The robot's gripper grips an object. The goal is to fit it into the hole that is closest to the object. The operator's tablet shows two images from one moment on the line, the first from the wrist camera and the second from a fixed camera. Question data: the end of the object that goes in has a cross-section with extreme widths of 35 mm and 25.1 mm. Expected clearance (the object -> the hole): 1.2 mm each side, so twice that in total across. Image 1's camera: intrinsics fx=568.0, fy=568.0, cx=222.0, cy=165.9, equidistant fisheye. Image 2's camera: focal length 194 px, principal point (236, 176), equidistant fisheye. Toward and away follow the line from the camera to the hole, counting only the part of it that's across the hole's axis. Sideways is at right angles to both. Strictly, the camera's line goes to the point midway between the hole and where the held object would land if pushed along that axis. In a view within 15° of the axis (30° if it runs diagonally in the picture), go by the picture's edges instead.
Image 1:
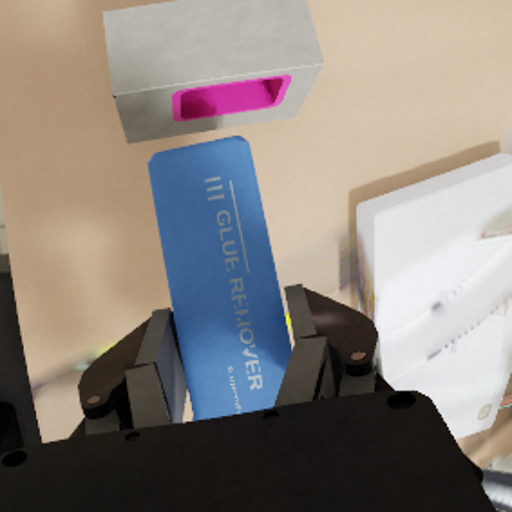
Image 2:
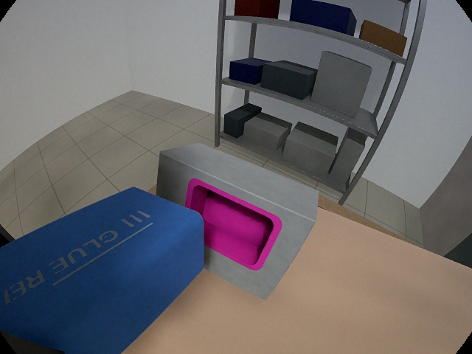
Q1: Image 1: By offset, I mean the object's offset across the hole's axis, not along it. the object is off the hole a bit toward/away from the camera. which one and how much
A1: toward, 5 mm
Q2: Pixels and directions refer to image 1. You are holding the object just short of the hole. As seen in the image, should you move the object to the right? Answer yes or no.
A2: Yes
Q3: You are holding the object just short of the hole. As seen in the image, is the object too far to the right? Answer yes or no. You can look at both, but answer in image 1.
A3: No
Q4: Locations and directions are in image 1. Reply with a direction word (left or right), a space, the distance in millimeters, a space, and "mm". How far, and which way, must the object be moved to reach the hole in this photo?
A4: right 14 mm
